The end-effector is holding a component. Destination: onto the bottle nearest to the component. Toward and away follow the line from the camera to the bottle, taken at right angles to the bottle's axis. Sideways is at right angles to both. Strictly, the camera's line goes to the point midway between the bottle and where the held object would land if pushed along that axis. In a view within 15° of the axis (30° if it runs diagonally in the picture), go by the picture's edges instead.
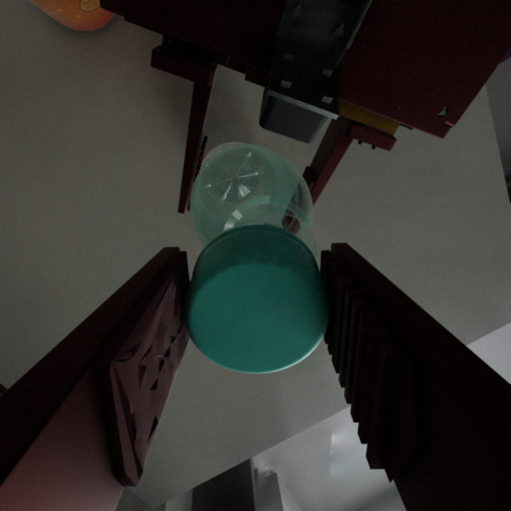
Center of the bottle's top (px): (268, 241)
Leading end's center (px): (256, 282)
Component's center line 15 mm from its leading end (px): (256, 316)
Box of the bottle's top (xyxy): [221, 195, 312, 283]
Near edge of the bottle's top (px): (251, 199)
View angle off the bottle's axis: 21°
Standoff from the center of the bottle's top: 32.2 mm
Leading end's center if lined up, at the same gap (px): (287, 279)
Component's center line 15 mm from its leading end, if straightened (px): (264, 311)
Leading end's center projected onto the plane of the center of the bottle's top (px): (244, 243)
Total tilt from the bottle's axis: 8°
